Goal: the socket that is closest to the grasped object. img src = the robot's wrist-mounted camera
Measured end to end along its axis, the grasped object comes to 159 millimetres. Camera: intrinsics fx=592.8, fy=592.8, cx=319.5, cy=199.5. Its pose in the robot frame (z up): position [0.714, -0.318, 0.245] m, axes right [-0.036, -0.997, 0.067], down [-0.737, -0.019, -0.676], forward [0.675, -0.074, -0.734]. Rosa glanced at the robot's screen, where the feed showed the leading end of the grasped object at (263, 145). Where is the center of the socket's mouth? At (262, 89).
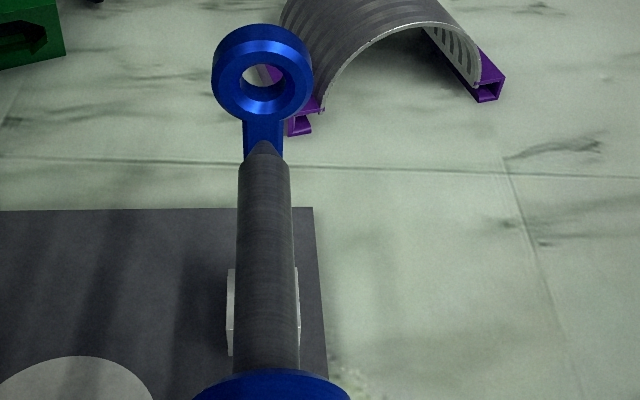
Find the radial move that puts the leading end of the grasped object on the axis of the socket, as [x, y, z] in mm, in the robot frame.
[0.0, -0.1, -0.7]
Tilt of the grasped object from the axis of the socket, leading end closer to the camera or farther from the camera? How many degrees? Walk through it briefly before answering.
If it were straight, the grasped object would be seen about 42° from end-on
It's seen about 42° from end-on
Its tail end leans 42 - 42 = 0°
So: 0°
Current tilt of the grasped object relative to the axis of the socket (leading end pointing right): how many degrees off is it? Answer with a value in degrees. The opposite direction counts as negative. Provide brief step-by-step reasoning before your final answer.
Leading end at (263, 145)
50 mm back along its center line: (265, 324)
If it were straight, that would be at (267, 325)
The difference has a component of 1.9 px left
At about 5.35 px/mm, that's 1.9 / 5.35 = 0.4 mm
Its tail end leans asin(0.4 / 50) = 0° that way
So: 0
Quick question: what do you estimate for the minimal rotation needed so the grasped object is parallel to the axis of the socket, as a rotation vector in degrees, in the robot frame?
[0, 0, 0]
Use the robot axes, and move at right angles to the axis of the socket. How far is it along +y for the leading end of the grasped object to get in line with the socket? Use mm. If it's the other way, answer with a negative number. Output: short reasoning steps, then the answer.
Move right ≈ 0.1 mm, along [0.04, -1.00, 0.01]
Move farther from the camera ≈ 0.7 mm, along [0.00, -0.01, -1.00]
y: 0.1 × -1.0 + 0.7 × -0.01 = -0.1 mm
So: -0.1
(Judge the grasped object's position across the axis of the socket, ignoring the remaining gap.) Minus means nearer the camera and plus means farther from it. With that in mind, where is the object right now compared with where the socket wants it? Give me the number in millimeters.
-0.7 mm
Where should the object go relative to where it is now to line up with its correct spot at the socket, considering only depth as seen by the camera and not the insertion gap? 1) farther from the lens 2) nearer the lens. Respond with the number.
1
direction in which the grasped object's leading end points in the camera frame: [-0.07, -0.73, 0.68]
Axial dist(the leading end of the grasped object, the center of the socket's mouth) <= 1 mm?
no
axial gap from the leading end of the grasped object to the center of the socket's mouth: 23.7 mm
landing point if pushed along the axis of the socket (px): (262, 86)
